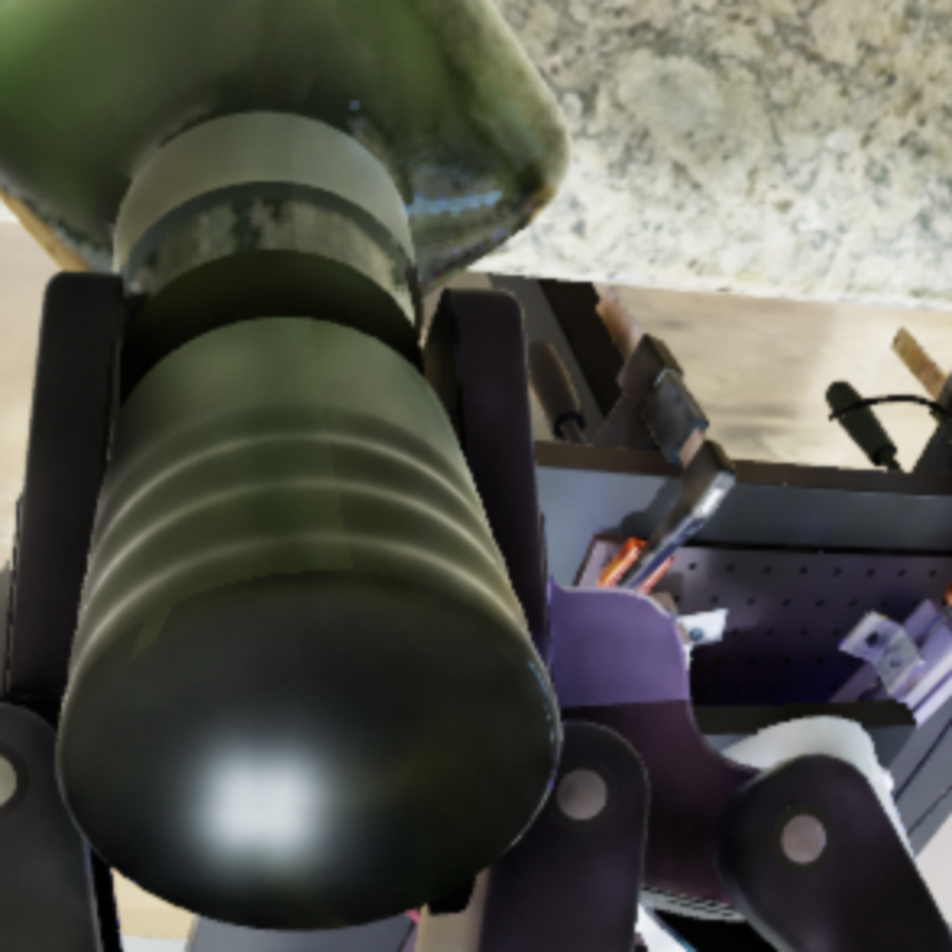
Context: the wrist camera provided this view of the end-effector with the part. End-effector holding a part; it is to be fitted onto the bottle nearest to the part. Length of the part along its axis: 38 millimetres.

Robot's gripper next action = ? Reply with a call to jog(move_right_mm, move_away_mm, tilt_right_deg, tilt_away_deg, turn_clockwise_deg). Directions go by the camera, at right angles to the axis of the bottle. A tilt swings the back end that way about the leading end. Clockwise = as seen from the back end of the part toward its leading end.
jog(-0.4, -5.9, 0, 9, 0)

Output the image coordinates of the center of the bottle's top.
(271, 385)

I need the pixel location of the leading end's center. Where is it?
(282, 479)

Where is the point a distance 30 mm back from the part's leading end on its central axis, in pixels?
(304, 702)

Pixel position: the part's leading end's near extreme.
(271, 317)

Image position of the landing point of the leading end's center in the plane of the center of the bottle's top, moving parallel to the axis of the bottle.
(279, 439)

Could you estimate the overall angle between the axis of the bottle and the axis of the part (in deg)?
9°
